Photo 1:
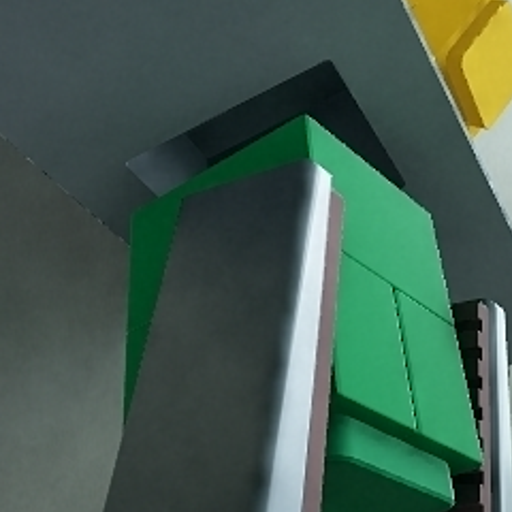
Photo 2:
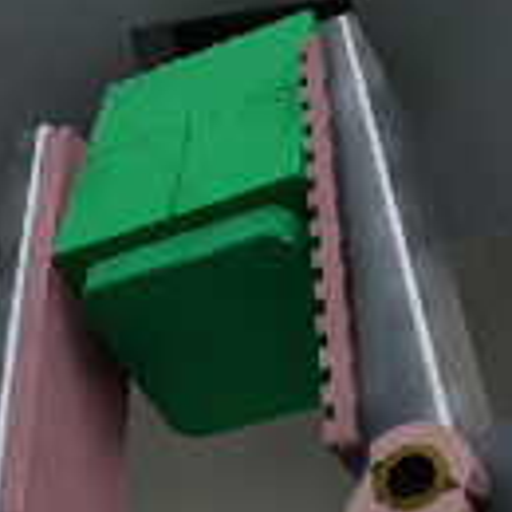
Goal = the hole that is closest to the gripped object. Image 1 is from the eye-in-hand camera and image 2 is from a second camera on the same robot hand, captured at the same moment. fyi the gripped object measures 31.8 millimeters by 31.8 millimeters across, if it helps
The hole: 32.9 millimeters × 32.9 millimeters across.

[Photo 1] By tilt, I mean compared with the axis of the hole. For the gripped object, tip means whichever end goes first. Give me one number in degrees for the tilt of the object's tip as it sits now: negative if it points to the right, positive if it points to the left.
-8.7°

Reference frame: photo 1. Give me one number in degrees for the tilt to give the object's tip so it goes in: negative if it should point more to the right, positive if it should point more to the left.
+8.7°

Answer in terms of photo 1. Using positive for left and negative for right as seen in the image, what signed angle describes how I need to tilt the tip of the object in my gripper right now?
8.7°

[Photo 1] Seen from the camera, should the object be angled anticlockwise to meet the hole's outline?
No

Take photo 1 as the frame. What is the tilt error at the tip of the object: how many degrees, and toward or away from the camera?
2.5° toward the camera

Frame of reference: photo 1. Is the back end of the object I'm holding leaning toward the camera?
No.

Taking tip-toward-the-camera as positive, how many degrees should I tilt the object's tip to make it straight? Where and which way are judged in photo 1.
-2.5 degrees
